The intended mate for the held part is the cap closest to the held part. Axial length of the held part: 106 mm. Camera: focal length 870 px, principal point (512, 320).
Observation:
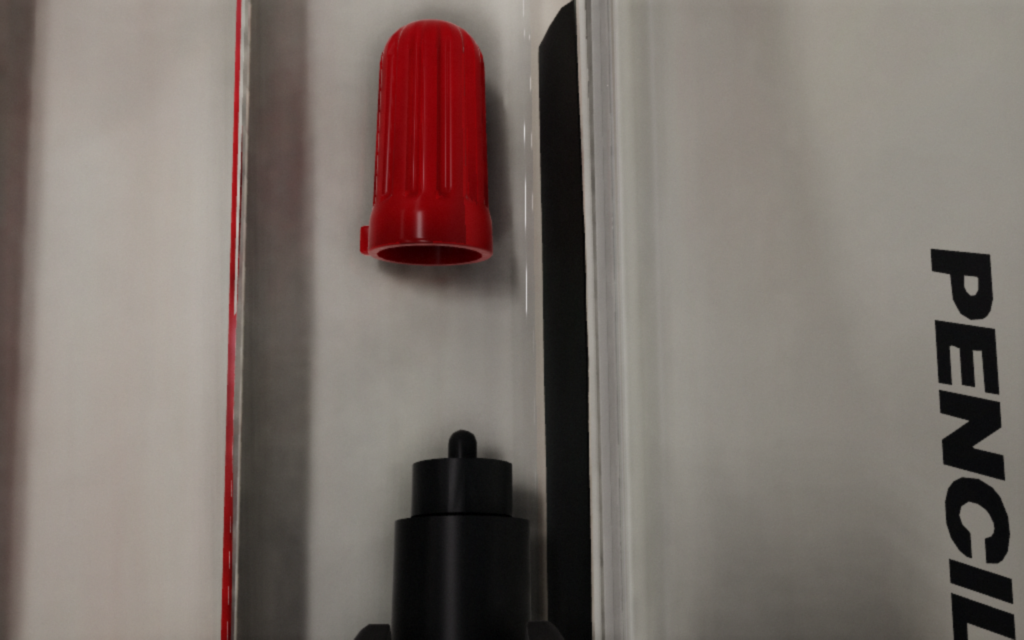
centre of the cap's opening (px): (429, 255)
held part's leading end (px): (462, 429)
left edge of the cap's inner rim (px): (376, 254)
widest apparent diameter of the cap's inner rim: 105 px
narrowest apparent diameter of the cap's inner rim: 19 px
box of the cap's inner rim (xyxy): [376, 245, 481, 264]
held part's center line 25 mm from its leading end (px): (460, 620)
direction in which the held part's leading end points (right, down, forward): [-0.01, -0.95, 0.31]
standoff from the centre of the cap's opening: 24.9 mm
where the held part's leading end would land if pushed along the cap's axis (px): (463, 252)
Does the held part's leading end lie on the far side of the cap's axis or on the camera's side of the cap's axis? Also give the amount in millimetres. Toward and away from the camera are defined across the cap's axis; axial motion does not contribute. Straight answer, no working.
camera's side, 2.3 mm
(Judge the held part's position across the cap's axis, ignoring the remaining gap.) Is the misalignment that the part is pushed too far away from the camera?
No
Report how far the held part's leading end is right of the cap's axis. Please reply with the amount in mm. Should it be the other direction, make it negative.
4.8
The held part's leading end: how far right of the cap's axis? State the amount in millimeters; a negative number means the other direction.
4.8
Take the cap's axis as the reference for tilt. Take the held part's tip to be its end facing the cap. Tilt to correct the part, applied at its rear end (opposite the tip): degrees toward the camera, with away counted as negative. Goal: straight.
-12°
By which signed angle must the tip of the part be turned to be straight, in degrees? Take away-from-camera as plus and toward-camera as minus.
-12°
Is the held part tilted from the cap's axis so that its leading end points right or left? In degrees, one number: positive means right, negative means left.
0
